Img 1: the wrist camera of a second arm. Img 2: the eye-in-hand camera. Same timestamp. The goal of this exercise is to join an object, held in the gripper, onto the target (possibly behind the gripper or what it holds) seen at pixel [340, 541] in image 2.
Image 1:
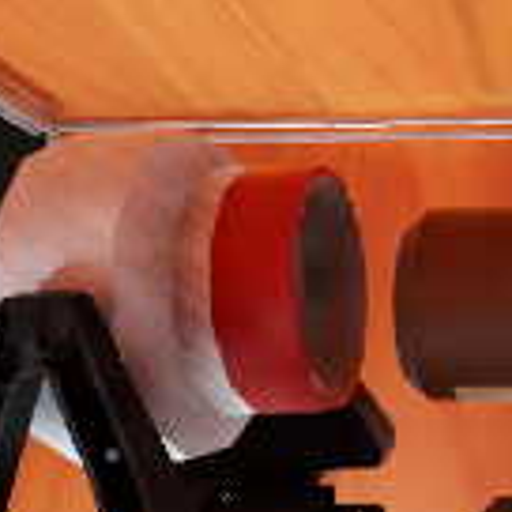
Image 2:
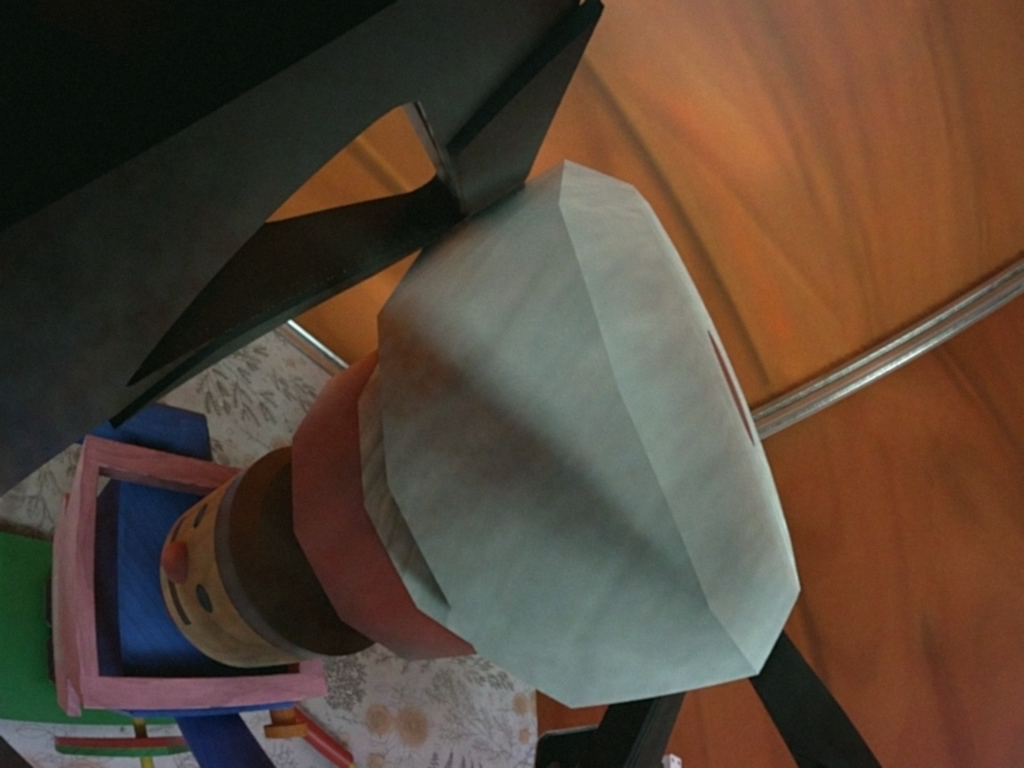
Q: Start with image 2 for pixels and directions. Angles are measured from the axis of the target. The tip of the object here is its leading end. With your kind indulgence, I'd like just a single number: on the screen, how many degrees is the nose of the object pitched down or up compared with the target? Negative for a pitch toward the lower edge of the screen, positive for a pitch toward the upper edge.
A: +3°
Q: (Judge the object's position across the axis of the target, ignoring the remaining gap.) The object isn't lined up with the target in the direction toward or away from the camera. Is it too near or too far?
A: Too far
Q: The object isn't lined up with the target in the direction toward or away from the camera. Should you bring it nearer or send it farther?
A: Nearer
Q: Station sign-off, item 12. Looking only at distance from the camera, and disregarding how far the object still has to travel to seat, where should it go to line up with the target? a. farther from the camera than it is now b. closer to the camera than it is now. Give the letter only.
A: b
